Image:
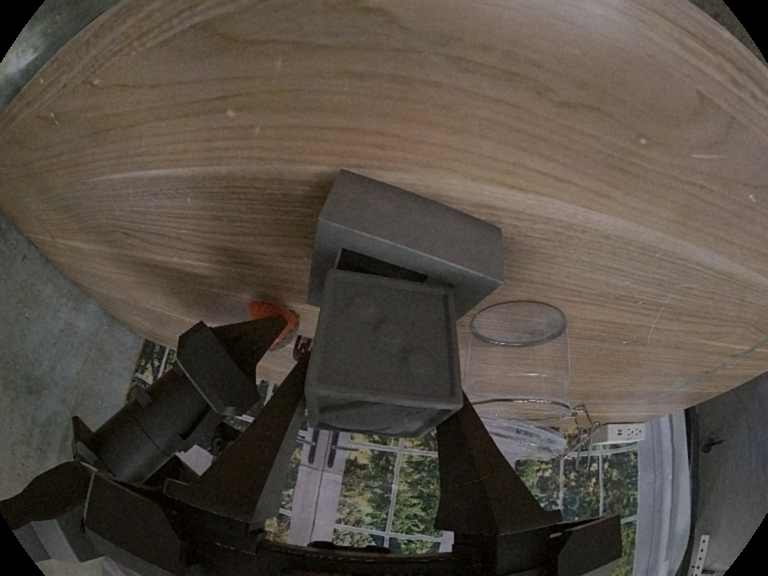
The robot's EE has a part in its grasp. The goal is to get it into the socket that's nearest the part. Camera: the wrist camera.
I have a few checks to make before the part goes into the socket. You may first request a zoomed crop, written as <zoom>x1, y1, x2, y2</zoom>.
<zoom>280, 220, 570, 510</zoom>
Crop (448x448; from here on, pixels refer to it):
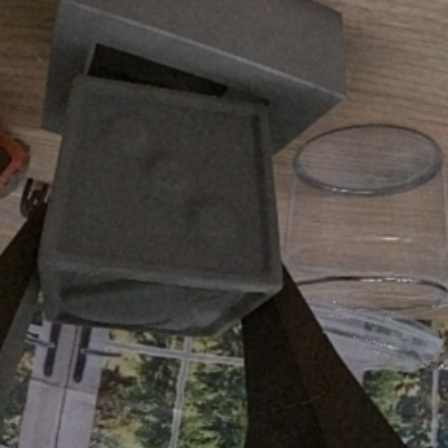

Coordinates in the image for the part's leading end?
x=155, y=143

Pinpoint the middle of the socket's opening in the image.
x=158, y=114

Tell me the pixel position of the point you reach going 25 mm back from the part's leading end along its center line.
x=151, y=213

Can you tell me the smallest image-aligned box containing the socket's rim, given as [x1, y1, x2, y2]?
[70, 41, 272, 167]

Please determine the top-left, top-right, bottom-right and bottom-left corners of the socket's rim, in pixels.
x=91, y=41, x=272, y=101, x=206, y=167, x=70, y=125

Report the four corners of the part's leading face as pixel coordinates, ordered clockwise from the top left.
x=74, y=71, x=266, y=102, x=214, y=195, x=67, y=175

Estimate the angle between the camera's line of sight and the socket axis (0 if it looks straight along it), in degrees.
60 degrees

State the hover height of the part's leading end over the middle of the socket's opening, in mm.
12.1 mm

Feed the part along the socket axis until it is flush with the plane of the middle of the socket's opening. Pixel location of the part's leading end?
x=162, y=111

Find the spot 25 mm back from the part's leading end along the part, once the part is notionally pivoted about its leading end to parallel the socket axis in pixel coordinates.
x=139, y=217

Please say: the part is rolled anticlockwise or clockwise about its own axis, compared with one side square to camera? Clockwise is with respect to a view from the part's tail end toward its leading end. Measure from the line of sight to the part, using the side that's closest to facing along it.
clockwise

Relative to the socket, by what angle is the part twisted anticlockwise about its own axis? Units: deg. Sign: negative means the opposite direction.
+6

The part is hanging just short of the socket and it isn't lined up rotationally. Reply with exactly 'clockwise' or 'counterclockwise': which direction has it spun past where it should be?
counterclockwise

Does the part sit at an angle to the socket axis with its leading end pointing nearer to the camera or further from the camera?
further

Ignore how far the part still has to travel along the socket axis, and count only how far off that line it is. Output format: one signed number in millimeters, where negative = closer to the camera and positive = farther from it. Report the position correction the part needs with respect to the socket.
2.5

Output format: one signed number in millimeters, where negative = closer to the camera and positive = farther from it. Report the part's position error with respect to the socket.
-2.5

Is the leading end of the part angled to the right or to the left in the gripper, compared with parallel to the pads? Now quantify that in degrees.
left, 1 degree

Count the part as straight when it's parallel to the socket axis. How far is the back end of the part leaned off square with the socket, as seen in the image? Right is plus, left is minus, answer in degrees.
7°

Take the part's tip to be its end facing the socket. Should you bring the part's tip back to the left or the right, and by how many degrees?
The right, 7°
